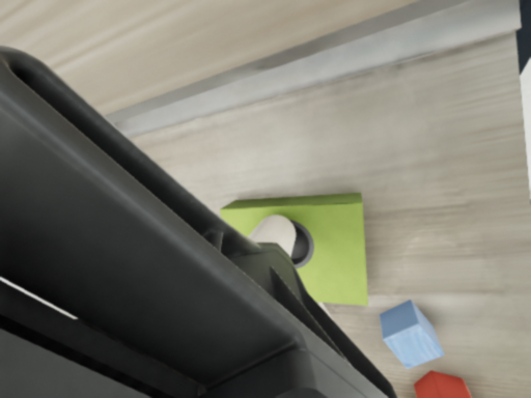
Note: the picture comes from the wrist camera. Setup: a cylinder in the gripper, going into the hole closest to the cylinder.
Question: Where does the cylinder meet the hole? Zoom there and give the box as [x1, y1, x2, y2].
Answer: [230, 150, 360, 280]
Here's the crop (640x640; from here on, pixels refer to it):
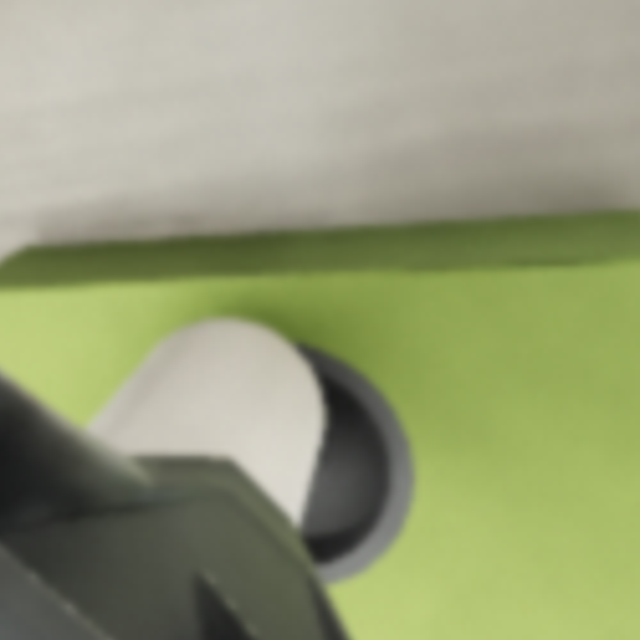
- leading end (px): (226, 412)
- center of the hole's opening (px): (280, 467)
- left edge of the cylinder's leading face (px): (132, 404)
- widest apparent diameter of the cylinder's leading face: 195 px
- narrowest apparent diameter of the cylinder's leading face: 183 px
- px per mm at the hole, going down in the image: 6.1
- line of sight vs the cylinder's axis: 19 degrees
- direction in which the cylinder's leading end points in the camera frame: [0.19, -0.16, 0.97]
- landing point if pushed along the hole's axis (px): (233, 404)
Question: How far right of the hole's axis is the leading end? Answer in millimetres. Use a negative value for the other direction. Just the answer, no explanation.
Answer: -7.6
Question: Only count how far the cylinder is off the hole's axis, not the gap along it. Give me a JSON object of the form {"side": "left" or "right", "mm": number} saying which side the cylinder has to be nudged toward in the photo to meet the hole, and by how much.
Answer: {"side": "right", "mm": 7.6}
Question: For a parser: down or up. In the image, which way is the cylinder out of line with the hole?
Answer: up
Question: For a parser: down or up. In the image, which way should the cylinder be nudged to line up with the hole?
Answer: down
